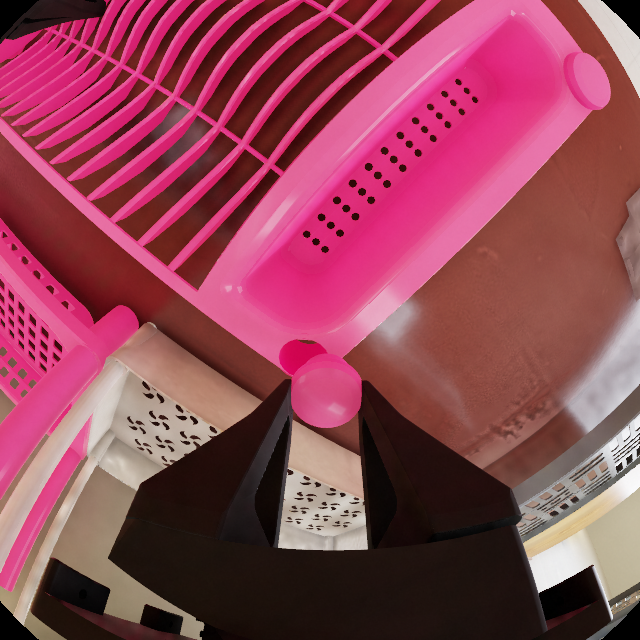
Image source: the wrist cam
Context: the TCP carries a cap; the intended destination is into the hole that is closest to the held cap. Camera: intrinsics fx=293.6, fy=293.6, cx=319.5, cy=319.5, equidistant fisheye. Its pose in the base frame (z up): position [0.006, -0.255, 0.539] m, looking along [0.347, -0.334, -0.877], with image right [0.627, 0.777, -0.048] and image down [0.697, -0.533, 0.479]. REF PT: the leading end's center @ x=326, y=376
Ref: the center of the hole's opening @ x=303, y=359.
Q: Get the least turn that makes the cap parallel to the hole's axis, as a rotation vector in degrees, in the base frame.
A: [9, 10, 0]
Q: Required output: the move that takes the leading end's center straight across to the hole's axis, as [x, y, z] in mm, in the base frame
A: [-7.4, -8.3, 0.0]
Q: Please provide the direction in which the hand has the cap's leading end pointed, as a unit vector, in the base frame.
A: [0.17, -0.16, -0.97]
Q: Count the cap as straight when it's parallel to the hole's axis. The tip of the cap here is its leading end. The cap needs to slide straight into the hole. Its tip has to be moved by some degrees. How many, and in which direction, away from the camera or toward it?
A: 13 degrees, toward the camera.
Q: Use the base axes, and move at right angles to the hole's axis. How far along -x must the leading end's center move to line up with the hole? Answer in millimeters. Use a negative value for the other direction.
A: 7.4
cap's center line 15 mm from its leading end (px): x=326, y=393
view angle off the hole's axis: 37°
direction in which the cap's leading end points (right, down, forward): [0.03, -0.27, 0.96]
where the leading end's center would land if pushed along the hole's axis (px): x=327, y=360
